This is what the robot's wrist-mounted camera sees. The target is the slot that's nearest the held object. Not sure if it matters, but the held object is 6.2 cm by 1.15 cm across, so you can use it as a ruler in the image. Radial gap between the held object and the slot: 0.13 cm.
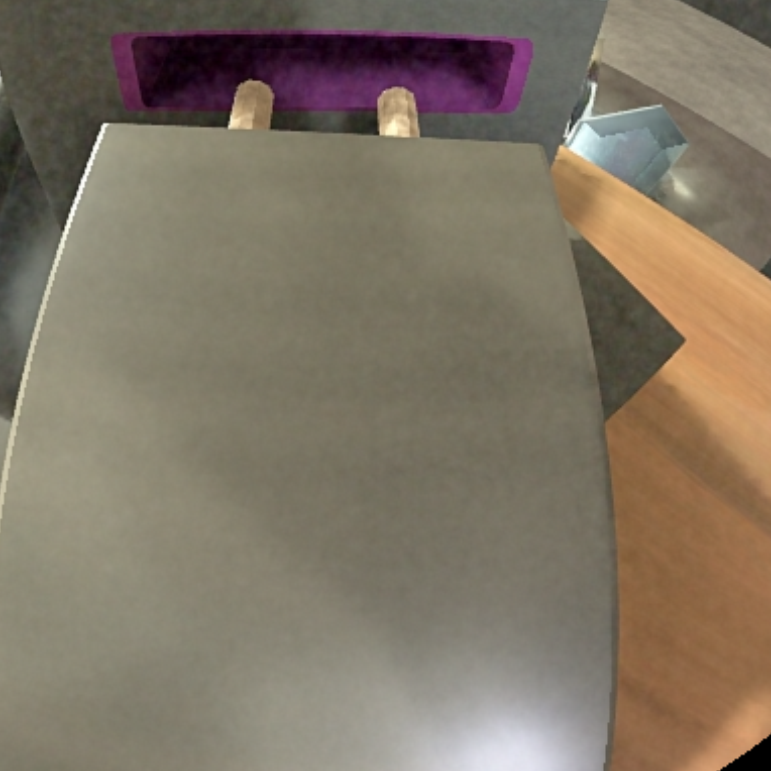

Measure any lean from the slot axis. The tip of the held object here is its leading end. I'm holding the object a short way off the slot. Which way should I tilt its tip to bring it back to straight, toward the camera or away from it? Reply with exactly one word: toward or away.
away

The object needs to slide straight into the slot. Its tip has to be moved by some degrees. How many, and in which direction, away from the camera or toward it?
11 degrees, away from the camera.

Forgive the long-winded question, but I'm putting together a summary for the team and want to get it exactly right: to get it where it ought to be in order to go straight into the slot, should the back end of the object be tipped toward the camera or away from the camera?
Toward

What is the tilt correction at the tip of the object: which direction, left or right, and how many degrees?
Left, 4°

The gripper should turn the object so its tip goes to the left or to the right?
So the tip goes to the left.

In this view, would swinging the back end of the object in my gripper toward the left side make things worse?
Yes
